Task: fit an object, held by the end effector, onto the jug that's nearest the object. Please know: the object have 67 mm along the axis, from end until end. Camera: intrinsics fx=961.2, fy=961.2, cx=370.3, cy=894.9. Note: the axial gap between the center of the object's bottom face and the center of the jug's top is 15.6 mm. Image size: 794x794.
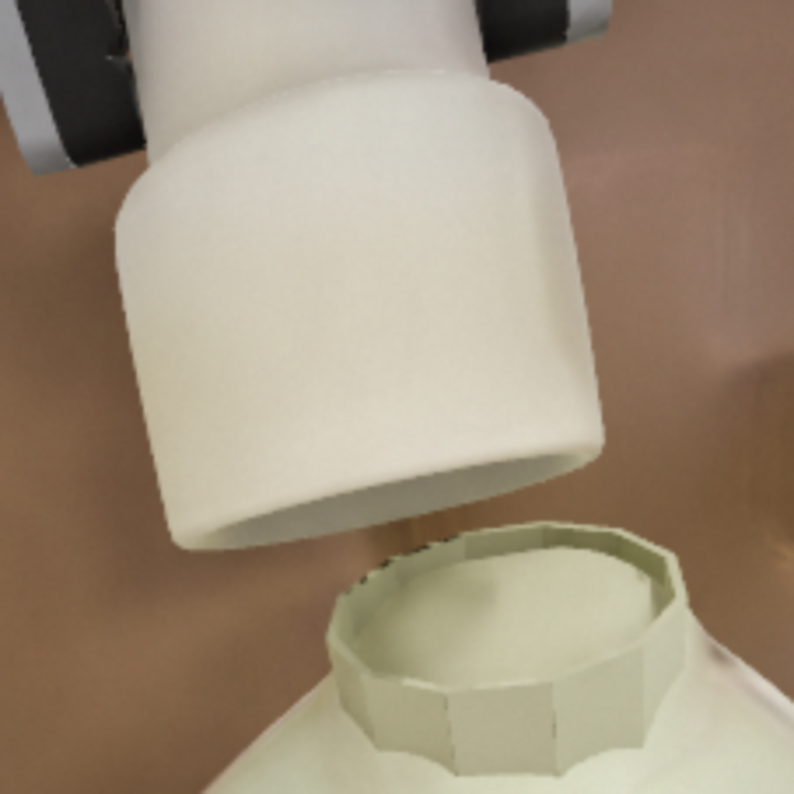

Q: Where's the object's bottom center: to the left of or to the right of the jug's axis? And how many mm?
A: 14.0 mm left
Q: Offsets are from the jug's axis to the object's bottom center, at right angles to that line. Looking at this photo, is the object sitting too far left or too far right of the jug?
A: It's sitting too far left.
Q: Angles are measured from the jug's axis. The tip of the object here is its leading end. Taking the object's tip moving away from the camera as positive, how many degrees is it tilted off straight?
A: -24°
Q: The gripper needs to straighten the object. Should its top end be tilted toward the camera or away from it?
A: toward
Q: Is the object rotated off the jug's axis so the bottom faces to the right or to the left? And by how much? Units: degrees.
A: 2 deg right
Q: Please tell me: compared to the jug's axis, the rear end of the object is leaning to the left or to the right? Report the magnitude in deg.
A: 2 deg left
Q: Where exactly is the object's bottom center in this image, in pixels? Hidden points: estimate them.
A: [386, 507]
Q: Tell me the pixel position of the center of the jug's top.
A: [500, 596]
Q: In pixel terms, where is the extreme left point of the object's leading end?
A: [183, 552]
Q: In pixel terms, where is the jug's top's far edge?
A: [485, 527]
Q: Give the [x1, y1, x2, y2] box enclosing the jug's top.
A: [327, 523, 685, 690]
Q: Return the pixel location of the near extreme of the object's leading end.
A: [365, 488]
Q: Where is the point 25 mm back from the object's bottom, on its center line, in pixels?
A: [349, 300]
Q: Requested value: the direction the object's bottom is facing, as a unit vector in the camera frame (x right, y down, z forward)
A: [0.20, 0.94, 0.29]
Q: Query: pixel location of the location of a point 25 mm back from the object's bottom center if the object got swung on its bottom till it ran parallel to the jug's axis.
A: [351, 295]
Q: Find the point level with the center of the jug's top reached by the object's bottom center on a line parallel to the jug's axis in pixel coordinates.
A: [404, 614]
